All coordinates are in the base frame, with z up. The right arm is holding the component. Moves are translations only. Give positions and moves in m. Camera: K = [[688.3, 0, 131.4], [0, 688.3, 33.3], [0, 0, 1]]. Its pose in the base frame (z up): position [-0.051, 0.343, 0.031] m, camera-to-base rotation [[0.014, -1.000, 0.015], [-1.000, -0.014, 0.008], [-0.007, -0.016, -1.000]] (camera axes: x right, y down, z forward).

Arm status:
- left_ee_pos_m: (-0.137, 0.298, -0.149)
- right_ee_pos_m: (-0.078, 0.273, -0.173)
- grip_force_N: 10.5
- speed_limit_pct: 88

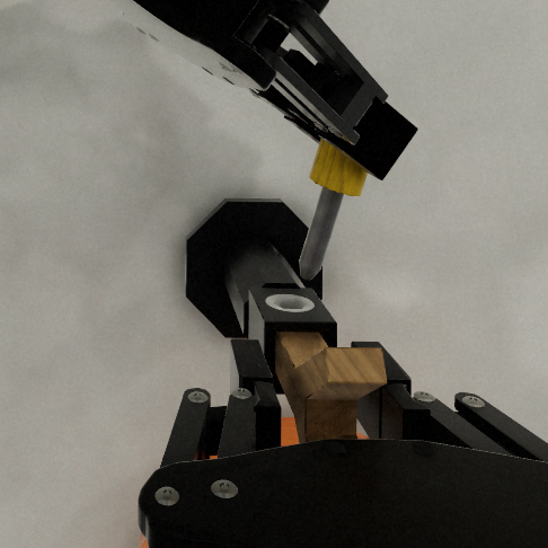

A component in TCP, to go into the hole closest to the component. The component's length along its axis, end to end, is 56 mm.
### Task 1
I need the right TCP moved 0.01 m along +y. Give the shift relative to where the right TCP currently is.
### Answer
(0.000, 0.010, 0.000)
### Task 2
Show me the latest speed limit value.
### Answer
88%
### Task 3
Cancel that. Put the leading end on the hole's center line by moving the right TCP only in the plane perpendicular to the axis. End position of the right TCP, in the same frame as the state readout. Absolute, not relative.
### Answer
(-0.078, 0.277, -0.174)
